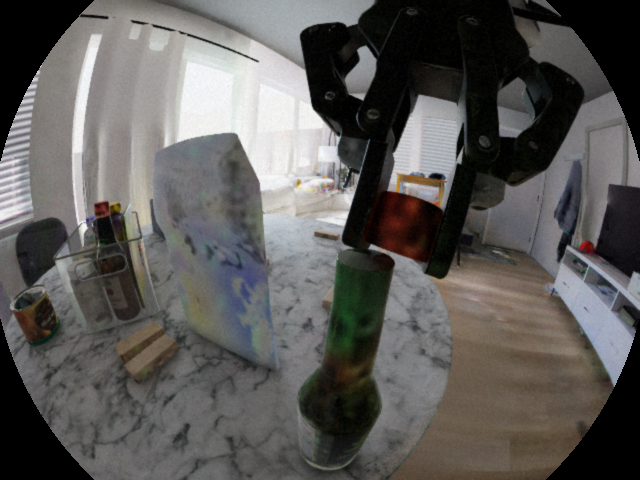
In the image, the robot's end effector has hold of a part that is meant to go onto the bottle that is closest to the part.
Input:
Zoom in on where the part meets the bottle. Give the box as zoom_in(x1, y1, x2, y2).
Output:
zoom_in(330, 150, 510, 330)
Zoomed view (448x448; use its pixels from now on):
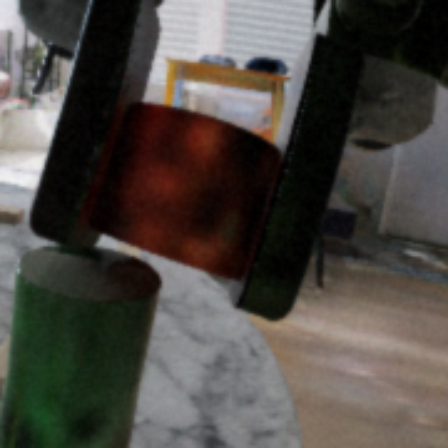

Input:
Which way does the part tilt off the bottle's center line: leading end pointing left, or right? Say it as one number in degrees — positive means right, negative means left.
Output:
-10

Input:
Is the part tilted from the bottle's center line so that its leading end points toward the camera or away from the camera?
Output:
toward

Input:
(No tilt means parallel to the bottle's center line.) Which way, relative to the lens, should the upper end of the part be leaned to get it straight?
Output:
Toward the lens
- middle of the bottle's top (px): (89, 269)
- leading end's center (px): (168, 252)
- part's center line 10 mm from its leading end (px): (190, 185)
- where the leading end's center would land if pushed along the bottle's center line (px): (163, 277)
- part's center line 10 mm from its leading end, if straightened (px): (179, 184)
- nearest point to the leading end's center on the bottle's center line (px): (92, 244)
